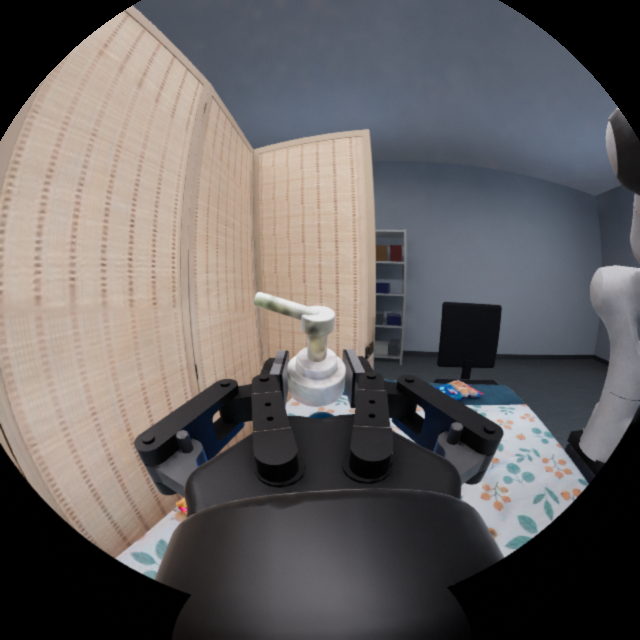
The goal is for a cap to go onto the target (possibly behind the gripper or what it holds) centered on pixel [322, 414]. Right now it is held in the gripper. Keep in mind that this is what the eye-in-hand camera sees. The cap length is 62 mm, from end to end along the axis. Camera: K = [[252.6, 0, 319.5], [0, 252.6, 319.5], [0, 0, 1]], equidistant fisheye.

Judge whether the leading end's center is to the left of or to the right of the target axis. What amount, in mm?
left, 4.2 mm

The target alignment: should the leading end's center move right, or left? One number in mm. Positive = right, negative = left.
+4.2

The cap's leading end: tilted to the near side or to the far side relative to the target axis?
far side

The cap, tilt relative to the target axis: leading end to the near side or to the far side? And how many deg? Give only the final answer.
far side, 20 deg
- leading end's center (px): (315, 386)
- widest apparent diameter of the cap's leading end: 56 px
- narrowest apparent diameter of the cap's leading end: 39 px
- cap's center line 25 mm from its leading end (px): (316, 355)
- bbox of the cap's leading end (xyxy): [287, 368, 344, 407]
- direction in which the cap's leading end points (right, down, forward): [-0.03, 0.88, 0.48]
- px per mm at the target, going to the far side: 0.7
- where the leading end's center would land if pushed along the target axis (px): (315, 412)
